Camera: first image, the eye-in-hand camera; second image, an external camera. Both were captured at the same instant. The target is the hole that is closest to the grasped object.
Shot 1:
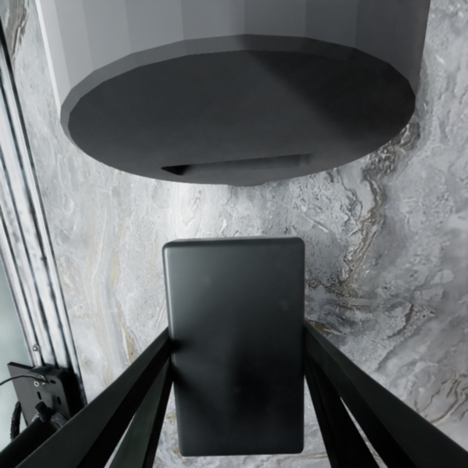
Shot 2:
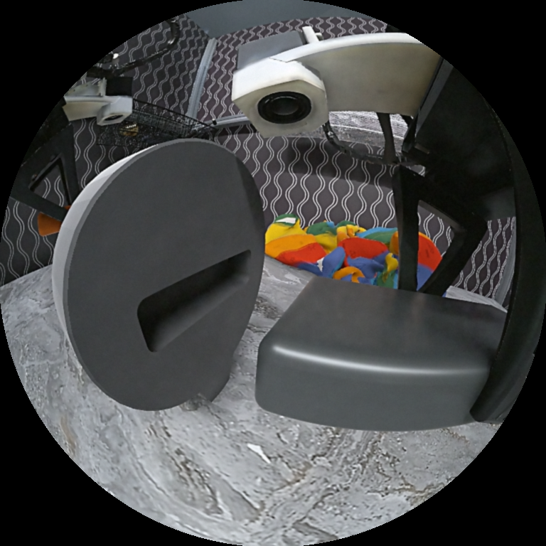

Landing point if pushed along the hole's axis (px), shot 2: [208, 289]
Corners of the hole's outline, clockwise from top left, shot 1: [156, 167], [321, 152], [306, 165], [179, 175]
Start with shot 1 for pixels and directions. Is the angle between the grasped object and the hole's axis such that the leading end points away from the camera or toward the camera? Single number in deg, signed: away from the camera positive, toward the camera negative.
+4
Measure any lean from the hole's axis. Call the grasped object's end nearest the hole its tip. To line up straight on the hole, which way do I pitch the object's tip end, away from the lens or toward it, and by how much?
Toward the lens, 4°
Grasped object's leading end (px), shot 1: [233, 238]
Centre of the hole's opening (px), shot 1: [235, 166]
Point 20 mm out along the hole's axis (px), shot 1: [236, 208]
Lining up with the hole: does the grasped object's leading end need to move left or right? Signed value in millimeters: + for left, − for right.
-2.2
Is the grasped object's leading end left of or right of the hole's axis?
Left
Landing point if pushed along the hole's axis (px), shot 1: [230, 166]
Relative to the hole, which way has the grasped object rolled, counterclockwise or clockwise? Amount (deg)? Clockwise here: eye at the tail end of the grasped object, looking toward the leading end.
Clockwise, 10°
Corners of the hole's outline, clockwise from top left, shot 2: [134, 303], [251, 248], [249, 281], [151, 356]
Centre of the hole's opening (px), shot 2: [211, 288]
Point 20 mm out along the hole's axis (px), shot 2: [255, 302]
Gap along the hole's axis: 34.7 mm
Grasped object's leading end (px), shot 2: [293, 316]
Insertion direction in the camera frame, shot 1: [-0.03, -0.99, -0.17]
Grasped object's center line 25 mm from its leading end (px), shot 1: [234, 284]
